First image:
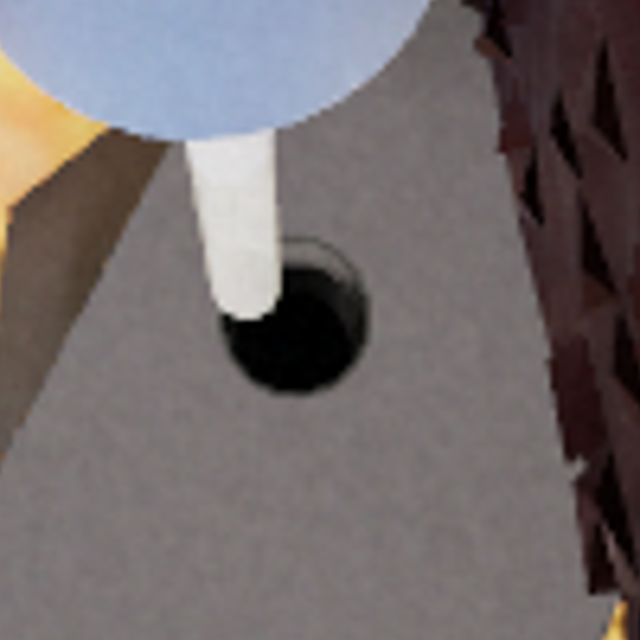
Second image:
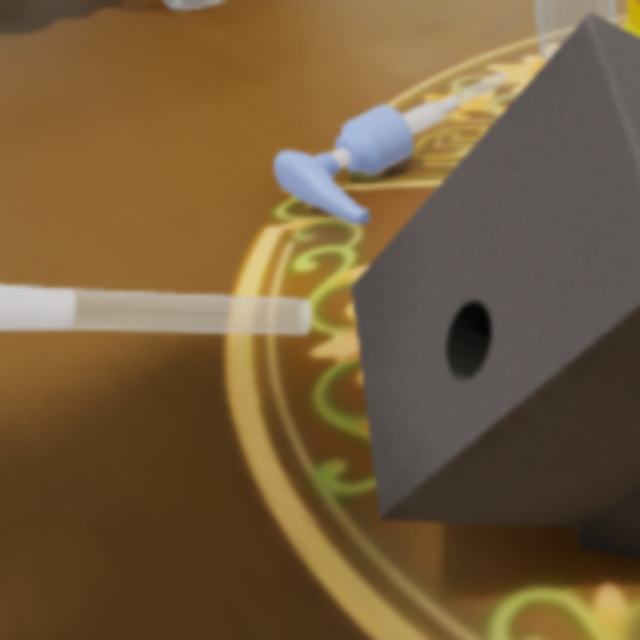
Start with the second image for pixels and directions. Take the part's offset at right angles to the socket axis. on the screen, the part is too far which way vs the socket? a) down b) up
a

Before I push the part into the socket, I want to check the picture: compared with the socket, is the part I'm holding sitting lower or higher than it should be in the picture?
lower

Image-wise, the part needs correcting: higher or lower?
Higher

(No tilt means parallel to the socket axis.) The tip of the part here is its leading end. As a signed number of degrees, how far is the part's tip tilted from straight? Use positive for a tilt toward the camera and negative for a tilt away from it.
+3.2°

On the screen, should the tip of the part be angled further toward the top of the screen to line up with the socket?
No

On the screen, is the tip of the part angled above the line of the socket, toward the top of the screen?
Yes

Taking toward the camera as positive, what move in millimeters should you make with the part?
-3.3 mm
